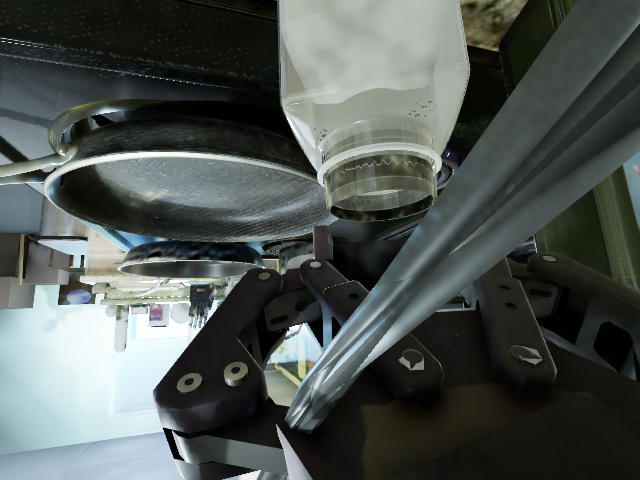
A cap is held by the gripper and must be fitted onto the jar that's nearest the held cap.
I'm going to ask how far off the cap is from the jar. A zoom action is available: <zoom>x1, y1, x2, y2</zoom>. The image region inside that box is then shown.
<zoom>270, 110, 480, 320</zoom>
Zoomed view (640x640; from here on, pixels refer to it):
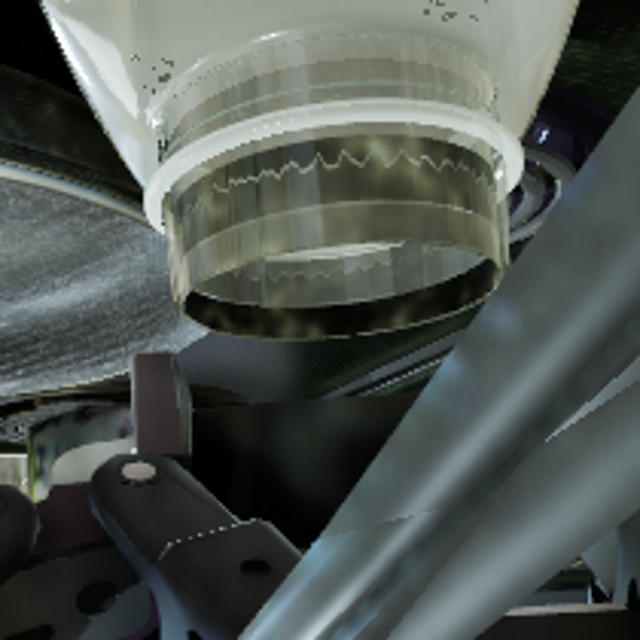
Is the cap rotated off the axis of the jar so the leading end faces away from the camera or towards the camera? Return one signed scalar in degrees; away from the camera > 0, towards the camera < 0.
-7.0
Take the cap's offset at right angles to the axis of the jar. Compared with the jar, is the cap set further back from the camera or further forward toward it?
Further back
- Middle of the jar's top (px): (337, 297)
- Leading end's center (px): (349, 408)
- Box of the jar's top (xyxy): [174, 238, 509, 340]
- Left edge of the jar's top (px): (175, 314)
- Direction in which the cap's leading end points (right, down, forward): [-0.04, -1.00, 0.08]
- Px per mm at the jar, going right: 6.9
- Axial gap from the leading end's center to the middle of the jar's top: 15.3 mm
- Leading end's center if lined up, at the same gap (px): (346, 398)
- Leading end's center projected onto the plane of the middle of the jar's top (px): (340, 312)
